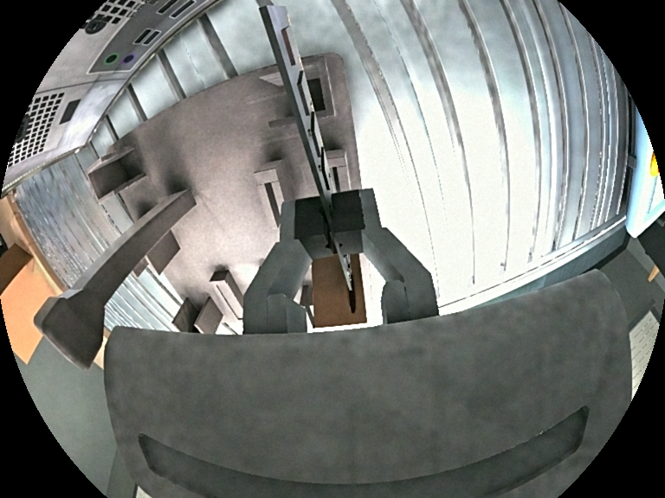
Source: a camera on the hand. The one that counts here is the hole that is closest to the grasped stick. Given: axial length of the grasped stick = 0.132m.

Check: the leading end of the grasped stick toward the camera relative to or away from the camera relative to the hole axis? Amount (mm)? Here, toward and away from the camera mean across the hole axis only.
Away, 12 mm
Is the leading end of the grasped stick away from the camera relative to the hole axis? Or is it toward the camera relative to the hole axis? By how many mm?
Away, 12 mm
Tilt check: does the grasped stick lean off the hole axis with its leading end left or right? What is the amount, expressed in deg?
0°
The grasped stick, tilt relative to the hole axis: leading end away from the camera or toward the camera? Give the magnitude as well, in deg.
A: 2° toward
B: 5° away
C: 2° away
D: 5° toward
D
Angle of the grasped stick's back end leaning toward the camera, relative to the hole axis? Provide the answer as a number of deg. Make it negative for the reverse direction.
-5
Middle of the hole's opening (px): (350, 287)
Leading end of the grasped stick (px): (348, 267)
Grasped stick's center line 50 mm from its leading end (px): (334, 218)
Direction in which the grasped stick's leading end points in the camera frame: [0.18, 0.49, 0.85]
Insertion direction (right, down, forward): [0.16, 0.42, 0.89]
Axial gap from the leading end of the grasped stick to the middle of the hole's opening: 3 mm
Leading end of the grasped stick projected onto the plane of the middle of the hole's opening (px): (348, 268)
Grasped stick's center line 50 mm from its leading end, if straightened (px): (337, 226)
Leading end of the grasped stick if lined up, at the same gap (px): (350, 286)
